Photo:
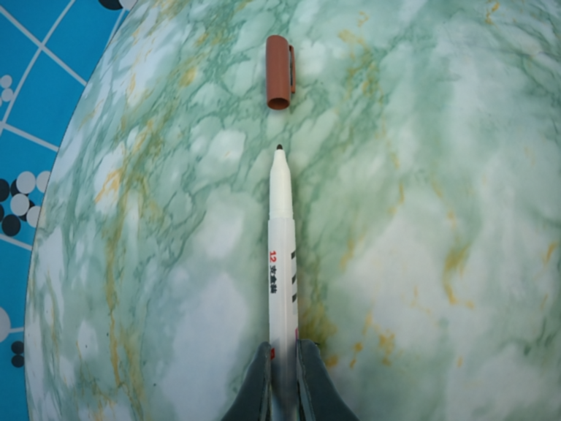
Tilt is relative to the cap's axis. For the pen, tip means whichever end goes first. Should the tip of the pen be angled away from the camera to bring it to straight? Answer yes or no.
no

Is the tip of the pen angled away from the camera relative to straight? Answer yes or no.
yes
